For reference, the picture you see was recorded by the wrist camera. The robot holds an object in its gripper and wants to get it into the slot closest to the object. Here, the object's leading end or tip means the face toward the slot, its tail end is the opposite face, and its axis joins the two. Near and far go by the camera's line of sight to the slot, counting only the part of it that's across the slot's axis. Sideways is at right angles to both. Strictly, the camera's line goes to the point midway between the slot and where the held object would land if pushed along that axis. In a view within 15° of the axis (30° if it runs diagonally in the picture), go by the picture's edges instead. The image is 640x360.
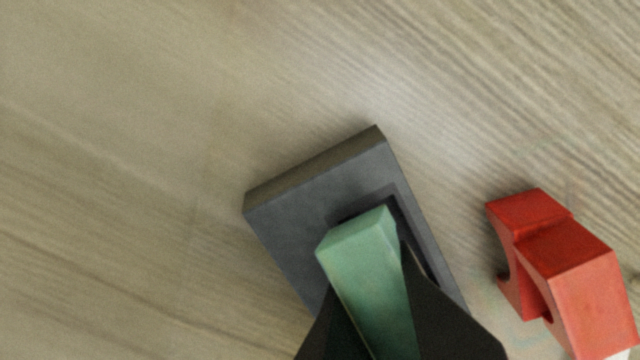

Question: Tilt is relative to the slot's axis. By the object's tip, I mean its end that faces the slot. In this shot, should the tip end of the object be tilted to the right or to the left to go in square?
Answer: It should be tilted to the left.

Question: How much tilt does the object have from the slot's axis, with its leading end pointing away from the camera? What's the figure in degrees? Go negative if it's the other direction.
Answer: 18

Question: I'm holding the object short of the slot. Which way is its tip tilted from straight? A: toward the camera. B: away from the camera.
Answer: B

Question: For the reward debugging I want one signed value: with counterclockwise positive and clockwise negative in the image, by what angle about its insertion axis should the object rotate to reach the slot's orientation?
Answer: -3°

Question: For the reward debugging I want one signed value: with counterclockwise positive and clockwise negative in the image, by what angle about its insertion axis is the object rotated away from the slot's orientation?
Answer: 3°
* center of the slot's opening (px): (389, 257)
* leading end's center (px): (387, 274)
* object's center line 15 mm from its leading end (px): (383, 288)
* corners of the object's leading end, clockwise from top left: (328, 229), (385, 202), (448, 319), (390, 340)
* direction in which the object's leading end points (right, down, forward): [0.25, -0.20, 0.95]
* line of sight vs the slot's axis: 36°
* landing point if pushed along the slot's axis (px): (381, 258)
